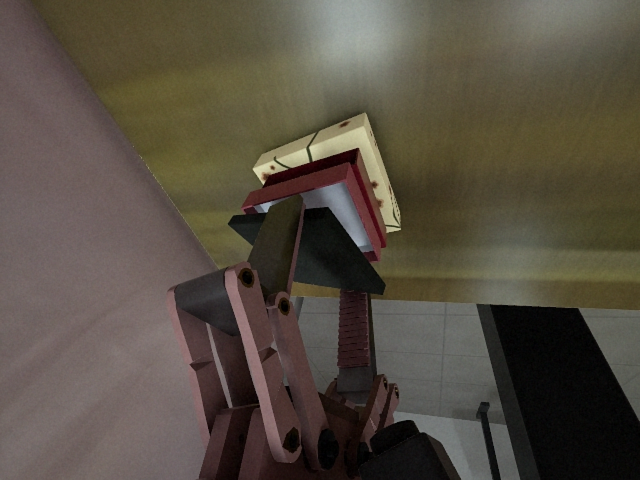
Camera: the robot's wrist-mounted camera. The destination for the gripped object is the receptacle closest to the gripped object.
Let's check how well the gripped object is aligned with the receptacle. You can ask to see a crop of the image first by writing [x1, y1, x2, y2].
[200, 70, 500, 370]
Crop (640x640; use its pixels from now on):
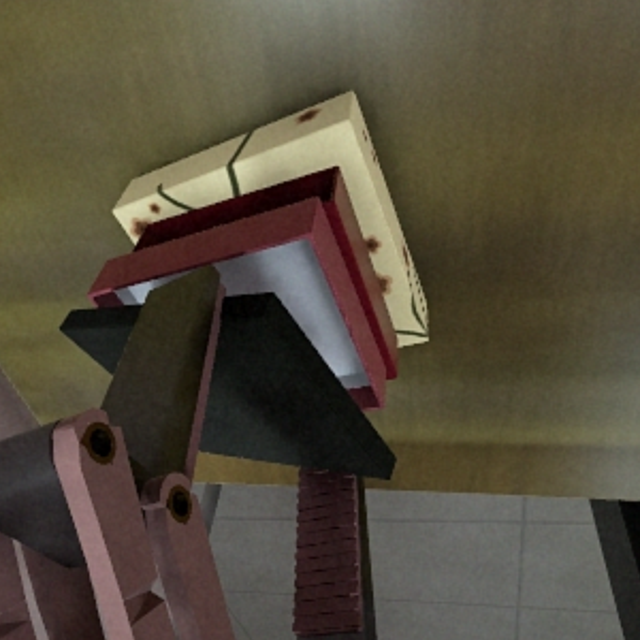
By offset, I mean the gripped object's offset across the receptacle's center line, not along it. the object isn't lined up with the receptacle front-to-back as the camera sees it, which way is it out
forward, toward the camera
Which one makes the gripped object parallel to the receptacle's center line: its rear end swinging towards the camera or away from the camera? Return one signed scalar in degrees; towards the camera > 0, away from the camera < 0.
16
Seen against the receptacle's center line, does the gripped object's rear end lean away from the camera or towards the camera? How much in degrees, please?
16° away
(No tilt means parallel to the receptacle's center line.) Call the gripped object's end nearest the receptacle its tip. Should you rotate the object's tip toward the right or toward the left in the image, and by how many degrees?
Toward the left, 10°
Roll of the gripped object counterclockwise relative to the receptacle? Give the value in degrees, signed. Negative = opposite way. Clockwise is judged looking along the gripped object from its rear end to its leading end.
5
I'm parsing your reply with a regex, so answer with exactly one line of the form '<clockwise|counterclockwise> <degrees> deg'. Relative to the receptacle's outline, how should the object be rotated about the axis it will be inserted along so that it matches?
clockwise 5 deg
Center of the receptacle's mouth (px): [241, 353]
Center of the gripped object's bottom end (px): [233, 382]
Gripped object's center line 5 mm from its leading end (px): [226, 396]
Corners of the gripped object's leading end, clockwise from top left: [70, 308], [274, 290], [398, 458], [209, 435]
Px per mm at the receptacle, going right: 2.7
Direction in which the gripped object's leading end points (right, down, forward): [0.38, -0.81, 0.45]
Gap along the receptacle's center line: 29.2 mm
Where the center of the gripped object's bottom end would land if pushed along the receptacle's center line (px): [250, 320]
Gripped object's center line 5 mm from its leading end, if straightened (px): [229, 395]
